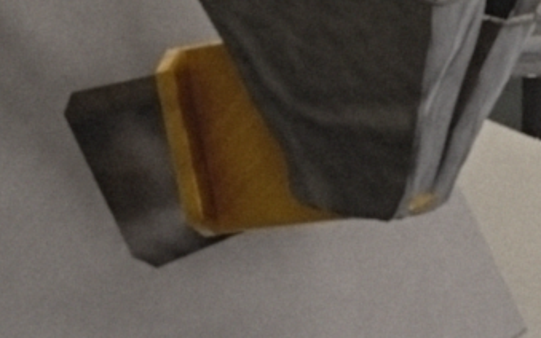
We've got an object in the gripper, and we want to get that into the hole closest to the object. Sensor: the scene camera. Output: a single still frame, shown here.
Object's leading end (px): [262, 122]
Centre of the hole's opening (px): [205, 151]
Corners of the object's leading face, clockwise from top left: [148, 53], [324, 24], [353, 177], [187, 242]
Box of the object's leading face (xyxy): [148, 24, 353, 242]
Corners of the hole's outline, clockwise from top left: [54, 95], [258, 51], [328, 197], [140, 275]
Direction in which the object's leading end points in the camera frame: [-0.92, 0.11, 0.38]
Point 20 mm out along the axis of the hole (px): [350, 73]
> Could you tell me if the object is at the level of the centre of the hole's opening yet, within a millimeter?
No
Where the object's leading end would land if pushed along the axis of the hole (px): [206, 152]
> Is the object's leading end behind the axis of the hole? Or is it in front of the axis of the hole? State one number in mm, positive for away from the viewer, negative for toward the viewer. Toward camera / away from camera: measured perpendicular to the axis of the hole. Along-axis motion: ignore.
0.1
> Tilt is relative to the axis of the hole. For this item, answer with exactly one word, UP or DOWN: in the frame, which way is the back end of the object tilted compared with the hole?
DOWN
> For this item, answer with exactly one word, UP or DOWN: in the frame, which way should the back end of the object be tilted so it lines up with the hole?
UP
